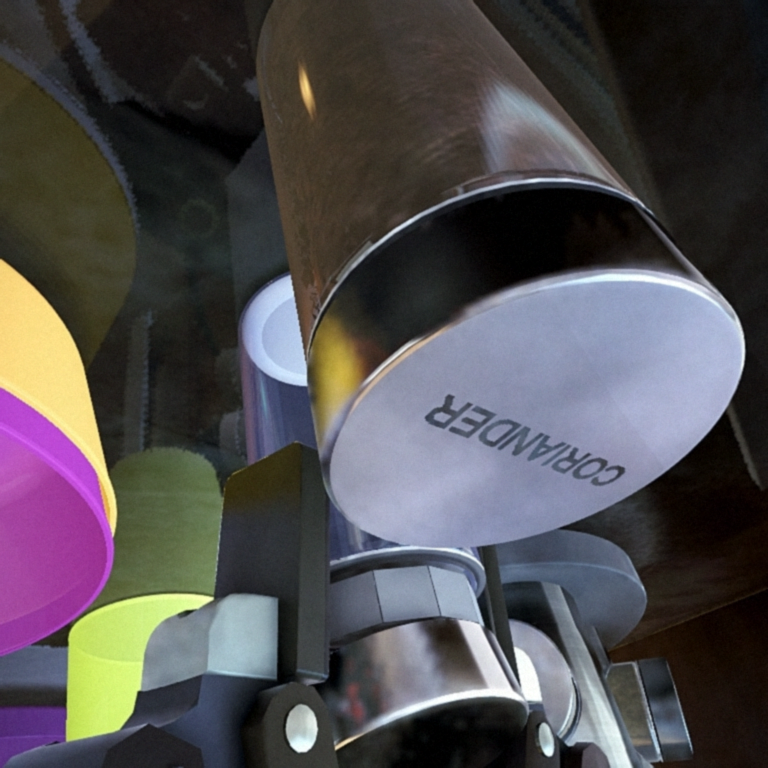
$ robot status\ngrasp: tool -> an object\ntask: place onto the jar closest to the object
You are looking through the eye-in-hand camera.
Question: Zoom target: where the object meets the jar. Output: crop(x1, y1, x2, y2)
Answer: crop(150, 368, 550, 768)
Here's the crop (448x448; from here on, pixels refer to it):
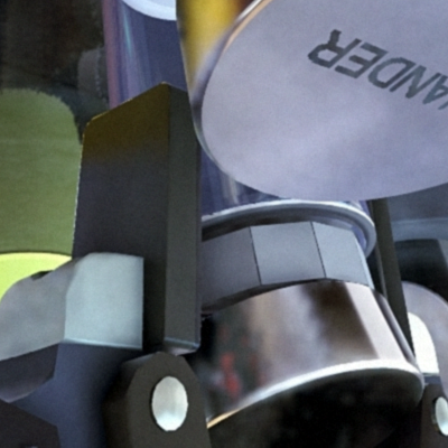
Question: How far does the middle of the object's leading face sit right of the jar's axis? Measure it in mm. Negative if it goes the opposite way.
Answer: -1.6
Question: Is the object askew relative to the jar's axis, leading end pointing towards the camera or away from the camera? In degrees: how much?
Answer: away, 7°
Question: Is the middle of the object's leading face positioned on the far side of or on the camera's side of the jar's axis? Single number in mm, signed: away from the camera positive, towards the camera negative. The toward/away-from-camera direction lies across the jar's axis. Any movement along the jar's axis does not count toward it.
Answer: 0.4
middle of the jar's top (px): [265, 329]
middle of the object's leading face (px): [261, 363]
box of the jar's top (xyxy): [148, 279, 378, 370]
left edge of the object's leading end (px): [124, 416]
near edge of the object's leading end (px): [245, 298]
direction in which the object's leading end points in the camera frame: [-0.32, -0.62, 0.71]
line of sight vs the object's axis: 68°
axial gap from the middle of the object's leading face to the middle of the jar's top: 4.7 mm
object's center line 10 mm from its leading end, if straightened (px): [275, 434]
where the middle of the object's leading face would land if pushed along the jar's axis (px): [255, 332]
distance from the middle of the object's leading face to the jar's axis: 1.7 mm
